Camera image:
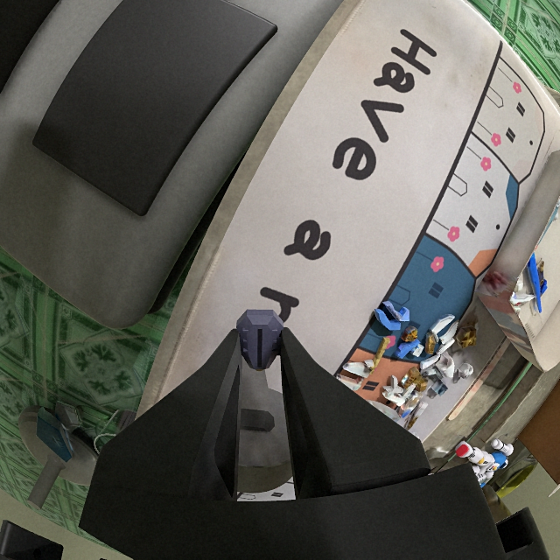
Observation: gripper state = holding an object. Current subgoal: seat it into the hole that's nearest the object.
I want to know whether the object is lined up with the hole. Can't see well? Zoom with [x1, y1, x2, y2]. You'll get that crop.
[130, 270, 330, 470]
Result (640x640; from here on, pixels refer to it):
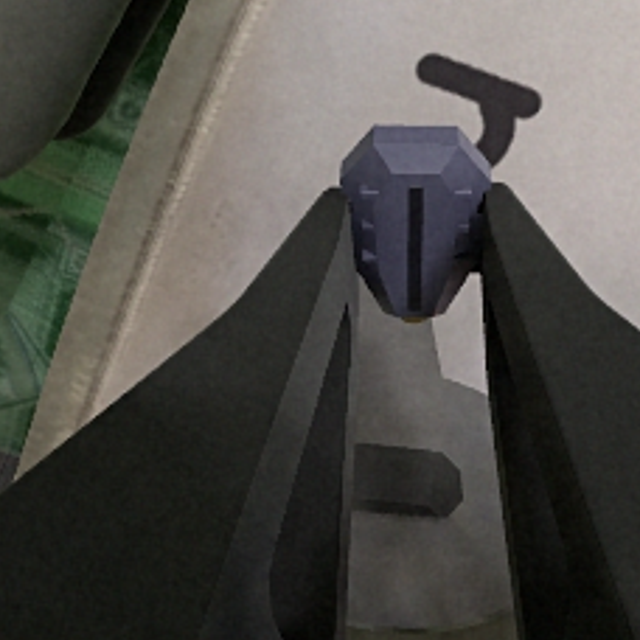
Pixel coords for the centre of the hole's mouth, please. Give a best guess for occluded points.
[391, 479]
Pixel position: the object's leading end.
[414, 311]
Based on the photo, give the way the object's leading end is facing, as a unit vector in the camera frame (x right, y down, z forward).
[-0.05, 0.89, 0.45]
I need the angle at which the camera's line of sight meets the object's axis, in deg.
46
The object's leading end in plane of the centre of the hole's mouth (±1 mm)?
no
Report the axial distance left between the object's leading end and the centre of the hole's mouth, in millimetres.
34.6
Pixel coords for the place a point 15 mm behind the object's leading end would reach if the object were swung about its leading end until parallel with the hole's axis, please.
[432, 216]
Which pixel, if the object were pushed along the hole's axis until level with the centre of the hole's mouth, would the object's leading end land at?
[381, 486]
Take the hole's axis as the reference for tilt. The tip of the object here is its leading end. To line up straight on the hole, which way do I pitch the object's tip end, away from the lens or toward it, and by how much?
Toward the lens, 10°
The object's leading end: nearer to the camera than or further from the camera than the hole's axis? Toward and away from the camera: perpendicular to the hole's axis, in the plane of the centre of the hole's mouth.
nearer
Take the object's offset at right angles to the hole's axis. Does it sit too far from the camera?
No.
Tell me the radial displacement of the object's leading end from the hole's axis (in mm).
2.4
